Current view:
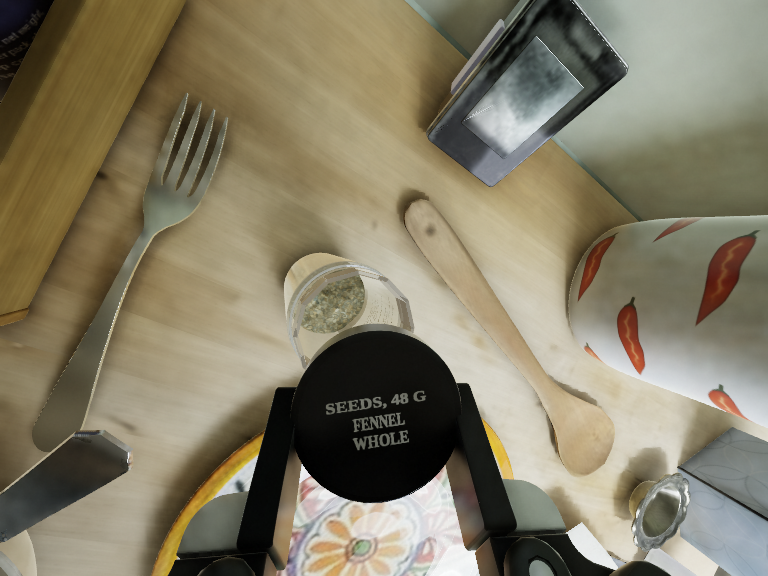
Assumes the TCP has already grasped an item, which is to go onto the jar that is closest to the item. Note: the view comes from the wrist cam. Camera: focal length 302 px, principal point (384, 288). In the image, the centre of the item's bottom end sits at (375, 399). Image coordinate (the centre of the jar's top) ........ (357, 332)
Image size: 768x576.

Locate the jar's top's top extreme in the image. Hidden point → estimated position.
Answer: (357, 271)
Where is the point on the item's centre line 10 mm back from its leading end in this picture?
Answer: (377, 412)
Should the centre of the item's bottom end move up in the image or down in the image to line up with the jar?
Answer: up
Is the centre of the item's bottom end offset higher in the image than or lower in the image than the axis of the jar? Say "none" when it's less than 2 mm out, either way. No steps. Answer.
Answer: lower
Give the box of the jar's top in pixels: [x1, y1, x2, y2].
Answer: [294, 272, 413, 390]
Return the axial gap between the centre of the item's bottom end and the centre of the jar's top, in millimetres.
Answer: 11 mm
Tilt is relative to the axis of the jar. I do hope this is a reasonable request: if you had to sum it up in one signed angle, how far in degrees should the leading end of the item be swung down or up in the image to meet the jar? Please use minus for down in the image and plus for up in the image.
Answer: +8°
